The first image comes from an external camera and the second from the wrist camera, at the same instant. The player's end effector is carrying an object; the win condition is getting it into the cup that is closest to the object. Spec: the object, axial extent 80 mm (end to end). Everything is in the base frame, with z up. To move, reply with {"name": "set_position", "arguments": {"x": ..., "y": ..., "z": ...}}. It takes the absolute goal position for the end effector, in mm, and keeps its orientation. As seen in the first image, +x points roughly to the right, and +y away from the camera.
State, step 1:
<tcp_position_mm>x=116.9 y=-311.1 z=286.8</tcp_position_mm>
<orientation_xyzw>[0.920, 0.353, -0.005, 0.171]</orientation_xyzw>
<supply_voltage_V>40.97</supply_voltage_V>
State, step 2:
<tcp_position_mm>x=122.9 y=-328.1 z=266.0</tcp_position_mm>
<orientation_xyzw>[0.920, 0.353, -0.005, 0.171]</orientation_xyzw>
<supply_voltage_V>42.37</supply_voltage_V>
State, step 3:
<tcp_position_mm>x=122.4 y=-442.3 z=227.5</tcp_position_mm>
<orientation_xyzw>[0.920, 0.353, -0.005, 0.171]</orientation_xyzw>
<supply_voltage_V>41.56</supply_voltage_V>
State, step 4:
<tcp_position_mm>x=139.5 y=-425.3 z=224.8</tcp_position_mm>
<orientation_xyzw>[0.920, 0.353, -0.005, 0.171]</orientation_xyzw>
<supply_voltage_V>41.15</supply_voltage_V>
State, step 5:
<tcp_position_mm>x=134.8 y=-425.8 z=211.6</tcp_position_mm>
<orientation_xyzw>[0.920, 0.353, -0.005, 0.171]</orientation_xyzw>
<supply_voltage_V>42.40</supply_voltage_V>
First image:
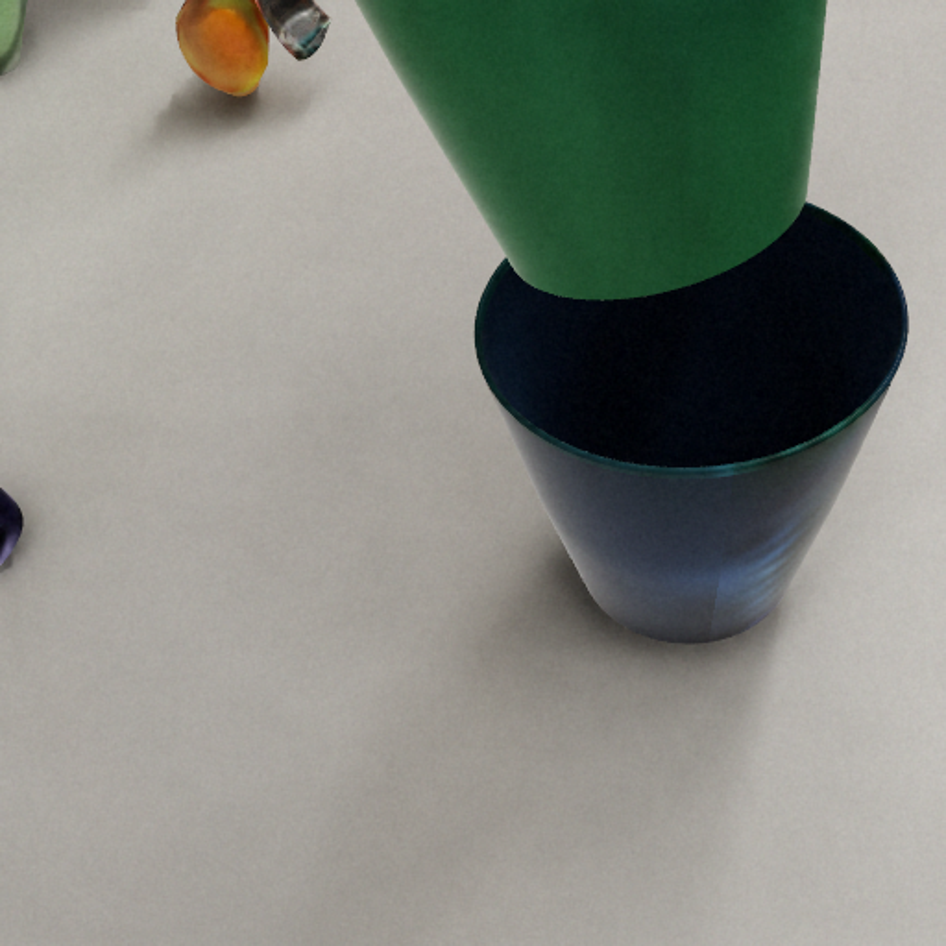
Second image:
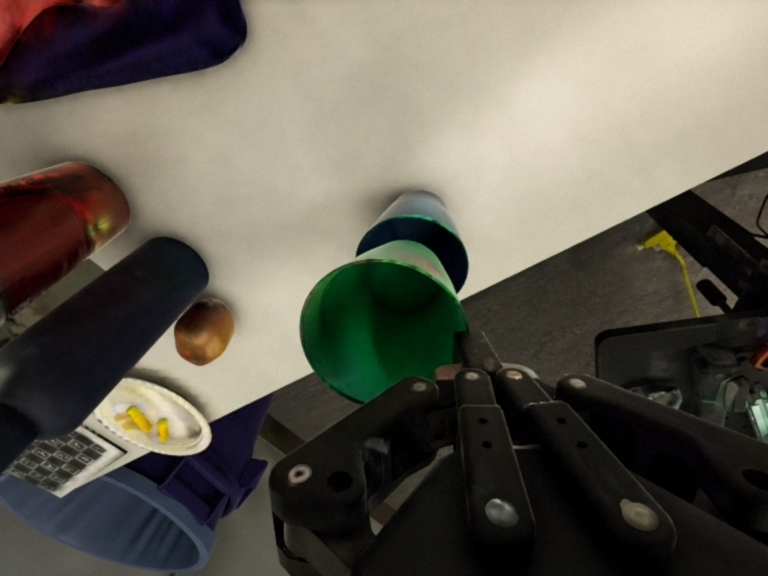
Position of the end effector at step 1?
x=116.9 y=-311.1 z=286.8
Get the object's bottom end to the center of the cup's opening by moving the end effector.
{"name": "set_position", "arguments": {"x": 140.0, "y": -427.7, "z": 190.7}}
